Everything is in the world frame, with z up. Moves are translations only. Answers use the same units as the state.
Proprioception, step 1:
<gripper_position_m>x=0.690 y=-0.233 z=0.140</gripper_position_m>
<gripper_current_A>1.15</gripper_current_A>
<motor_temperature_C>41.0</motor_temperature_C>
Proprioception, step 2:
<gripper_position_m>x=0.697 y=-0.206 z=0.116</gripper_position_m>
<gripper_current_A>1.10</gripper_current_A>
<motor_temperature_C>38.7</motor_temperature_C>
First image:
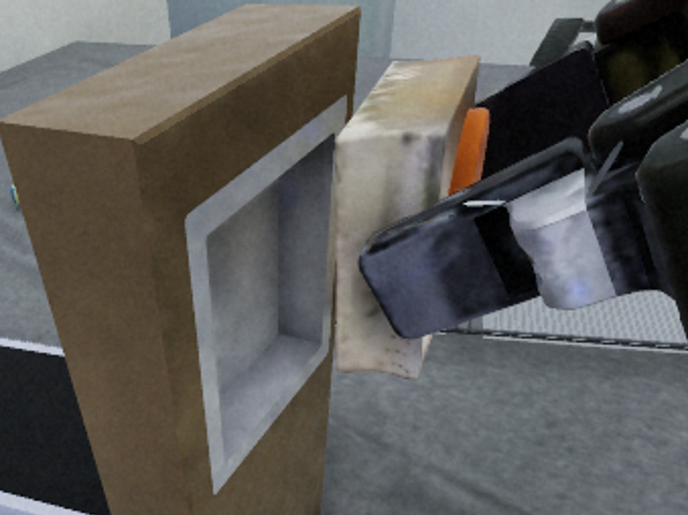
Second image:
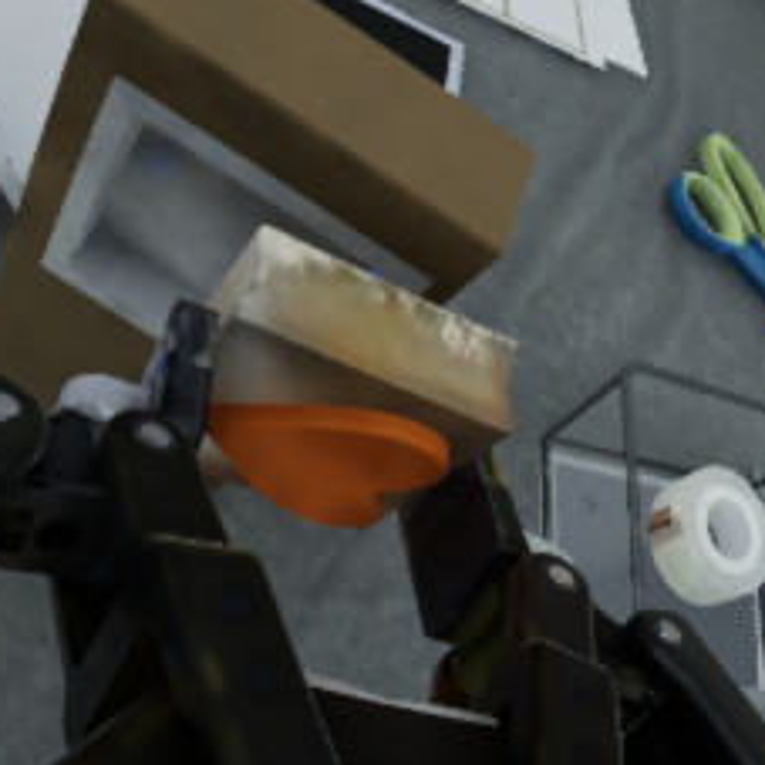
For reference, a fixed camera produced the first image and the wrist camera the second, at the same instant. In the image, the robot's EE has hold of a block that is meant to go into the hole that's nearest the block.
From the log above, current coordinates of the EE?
x=0.697 y=-0.206 z=0.116
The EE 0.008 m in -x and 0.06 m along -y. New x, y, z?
x=0.689 y=-0.266 z=0.116
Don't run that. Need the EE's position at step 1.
x=0.690 y=-0.233 z=0.140
